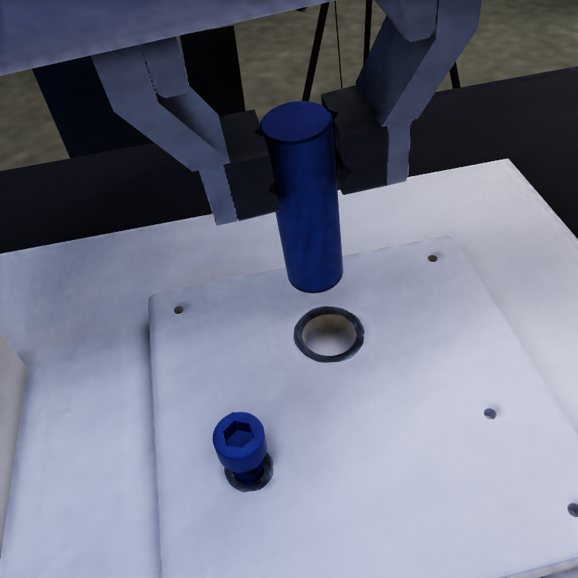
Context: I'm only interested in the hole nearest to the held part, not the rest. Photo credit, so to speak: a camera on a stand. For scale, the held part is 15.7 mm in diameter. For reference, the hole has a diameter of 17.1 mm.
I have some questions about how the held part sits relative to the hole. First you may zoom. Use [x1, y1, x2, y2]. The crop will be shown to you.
[140, 120, 470, 450]
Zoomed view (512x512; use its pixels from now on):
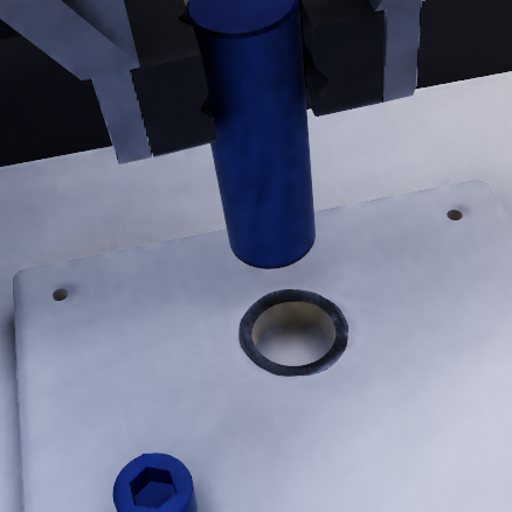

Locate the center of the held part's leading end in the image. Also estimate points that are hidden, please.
(272, 237)

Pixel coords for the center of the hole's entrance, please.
(293, 331)

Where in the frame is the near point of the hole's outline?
(295, 366)

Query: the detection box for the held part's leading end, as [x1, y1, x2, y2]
[229, 205, 315, 270]

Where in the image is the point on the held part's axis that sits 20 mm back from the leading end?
(261, 156)

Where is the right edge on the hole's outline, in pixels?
(336, 330)

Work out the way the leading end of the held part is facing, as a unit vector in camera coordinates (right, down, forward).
[0.12, 0.64, 0.76]

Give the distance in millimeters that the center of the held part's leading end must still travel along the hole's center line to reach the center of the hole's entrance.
27.3 mm

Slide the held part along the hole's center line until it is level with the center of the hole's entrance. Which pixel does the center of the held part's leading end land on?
(276, 329)

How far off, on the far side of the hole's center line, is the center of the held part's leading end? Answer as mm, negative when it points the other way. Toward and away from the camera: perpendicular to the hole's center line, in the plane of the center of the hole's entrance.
0.7

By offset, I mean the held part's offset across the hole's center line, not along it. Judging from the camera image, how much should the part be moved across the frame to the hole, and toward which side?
3.4 mm toward the right

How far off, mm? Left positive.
3.4 mm

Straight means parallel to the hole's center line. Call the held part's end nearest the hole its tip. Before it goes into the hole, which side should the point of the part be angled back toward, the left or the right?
It should be angled back toward the left.

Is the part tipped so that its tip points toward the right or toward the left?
Its tip points toward the right.

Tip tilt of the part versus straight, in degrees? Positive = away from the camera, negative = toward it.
+2.6°
